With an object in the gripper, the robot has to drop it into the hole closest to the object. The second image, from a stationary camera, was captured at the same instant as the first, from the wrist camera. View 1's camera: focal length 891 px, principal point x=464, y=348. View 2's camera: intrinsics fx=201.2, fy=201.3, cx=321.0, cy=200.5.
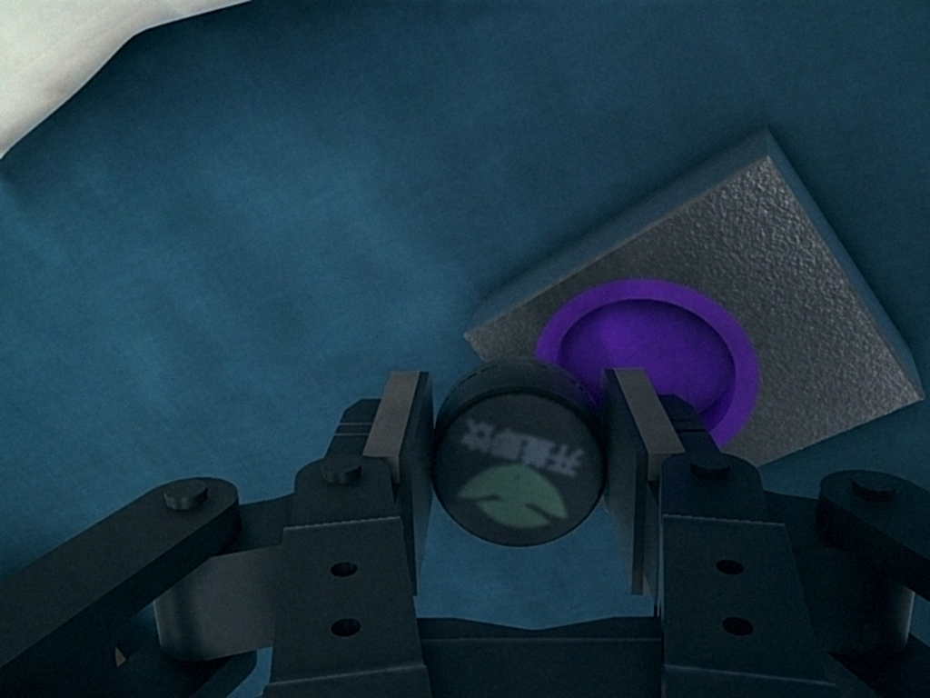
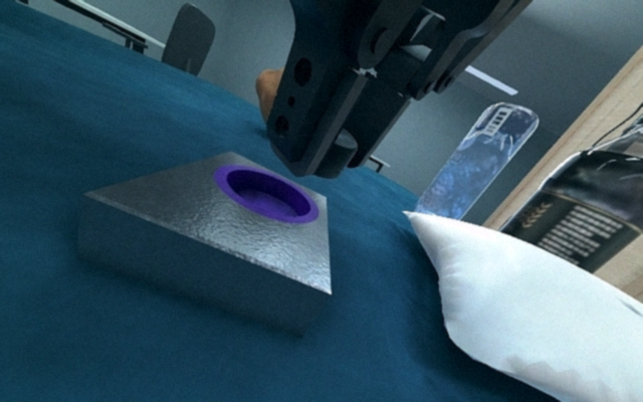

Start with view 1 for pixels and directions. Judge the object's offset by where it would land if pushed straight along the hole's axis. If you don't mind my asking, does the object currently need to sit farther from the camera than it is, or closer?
closer

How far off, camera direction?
7.5 mm too far from the camera.

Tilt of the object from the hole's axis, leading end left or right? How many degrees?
left, 9 degrees

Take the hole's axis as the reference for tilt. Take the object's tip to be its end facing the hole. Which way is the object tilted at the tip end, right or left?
Left

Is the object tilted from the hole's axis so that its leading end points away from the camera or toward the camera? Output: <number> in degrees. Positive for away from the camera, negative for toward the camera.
+14

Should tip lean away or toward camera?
toward

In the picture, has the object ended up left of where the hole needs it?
Yes
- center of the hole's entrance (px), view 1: x=642, y=378
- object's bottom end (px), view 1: x=518, y=434
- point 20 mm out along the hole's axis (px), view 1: x=632, y=441
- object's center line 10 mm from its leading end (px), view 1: x=518, y=458
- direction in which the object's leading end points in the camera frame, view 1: [0.05, -0.33, 0.94]
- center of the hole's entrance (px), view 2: x=271, y=191
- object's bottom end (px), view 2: x=313, y=157
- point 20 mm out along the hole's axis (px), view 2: x=292, y=144
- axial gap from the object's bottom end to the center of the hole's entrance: 16.5 mm
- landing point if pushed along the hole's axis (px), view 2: x=298, y=187
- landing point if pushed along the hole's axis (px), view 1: x=535, y=385

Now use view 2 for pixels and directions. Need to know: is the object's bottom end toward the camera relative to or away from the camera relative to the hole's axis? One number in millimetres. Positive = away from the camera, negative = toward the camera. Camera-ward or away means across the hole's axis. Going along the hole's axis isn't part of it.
+18.6

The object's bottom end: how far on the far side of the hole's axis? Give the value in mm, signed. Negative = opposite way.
+18.6
